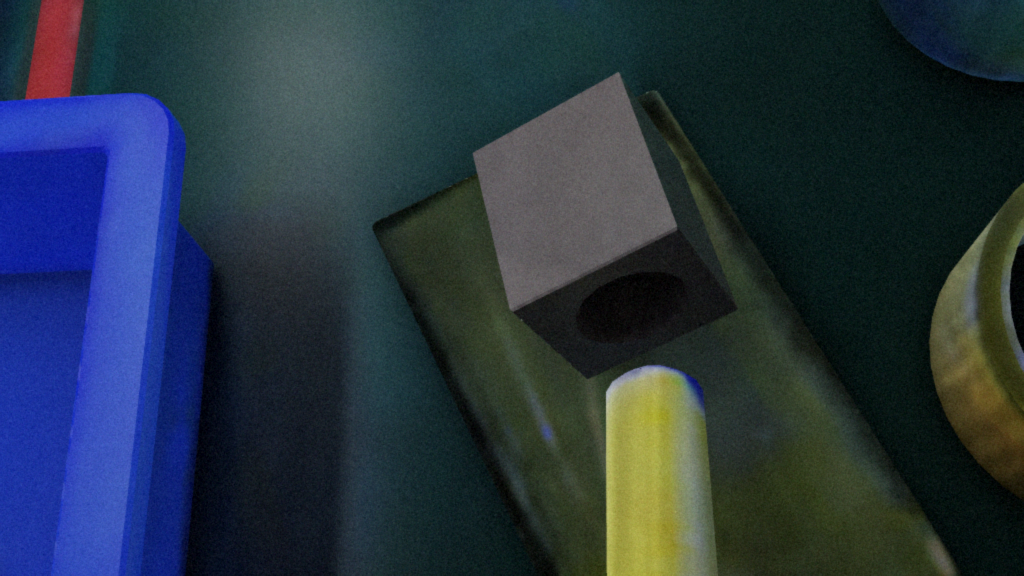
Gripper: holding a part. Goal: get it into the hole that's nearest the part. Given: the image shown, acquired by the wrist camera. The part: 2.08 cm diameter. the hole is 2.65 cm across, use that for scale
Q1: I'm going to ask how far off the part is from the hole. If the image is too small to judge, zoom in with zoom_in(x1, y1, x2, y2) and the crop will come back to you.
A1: zoom_in(440, 66, 950, 576)
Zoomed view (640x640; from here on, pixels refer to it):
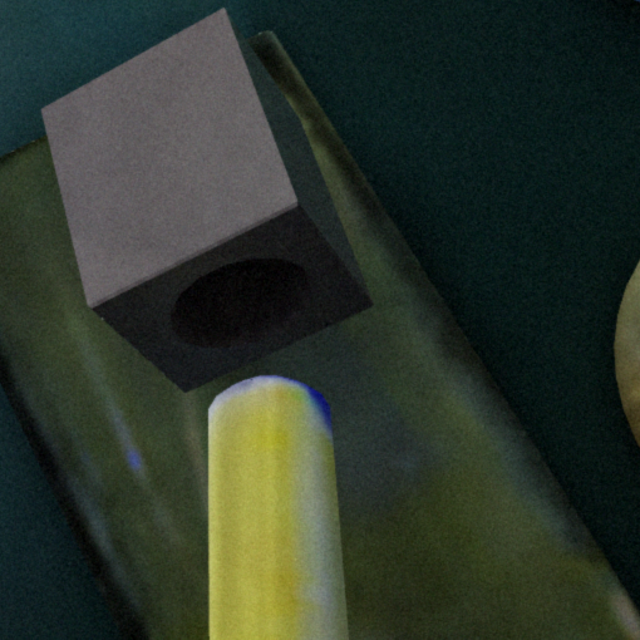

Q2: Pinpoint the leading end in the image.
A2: x=268, y=401

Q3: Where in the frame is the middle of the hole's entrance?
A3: x=242, y=305

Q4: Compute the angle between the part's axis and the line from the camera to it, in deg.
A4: 53°

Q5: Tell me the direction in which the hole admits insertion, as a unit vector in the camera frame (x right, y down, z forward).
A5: [-0.19, -0.78, 0.60]

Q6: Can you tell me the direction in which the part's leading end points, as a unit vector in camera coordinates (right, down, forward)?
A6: [0.06, -0.74, 0.67]

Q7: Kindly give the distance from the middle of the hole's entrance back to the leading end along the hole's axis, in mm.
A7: 18 mm

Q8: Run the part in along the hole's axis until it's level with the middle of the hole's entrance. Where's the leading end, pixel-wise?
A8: x=241, y=317

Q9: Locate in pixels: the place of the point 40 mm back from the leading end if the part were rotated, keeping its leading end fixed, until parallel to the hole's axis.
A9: x=337, y=614

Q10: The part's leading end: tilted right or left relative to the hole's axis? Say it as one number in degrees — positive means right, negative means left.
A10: 12

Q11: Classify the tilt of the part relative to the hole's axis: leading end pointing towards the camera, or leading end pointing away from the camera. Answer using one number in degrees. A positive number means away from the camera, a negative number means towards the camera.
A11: 9

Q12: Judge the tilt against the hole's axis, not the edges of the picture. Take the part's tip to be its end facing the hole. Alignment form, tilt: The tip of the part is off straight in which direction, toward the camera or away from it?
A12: The tip is off straight by 9° away from the camera.

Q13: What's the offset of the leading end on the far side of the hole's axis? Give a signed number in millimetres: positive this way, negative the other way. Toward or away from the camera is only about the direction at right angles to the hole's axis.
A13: 4

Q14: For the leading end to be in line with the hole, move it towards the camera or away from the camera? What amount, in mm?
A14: towards, 4 mm
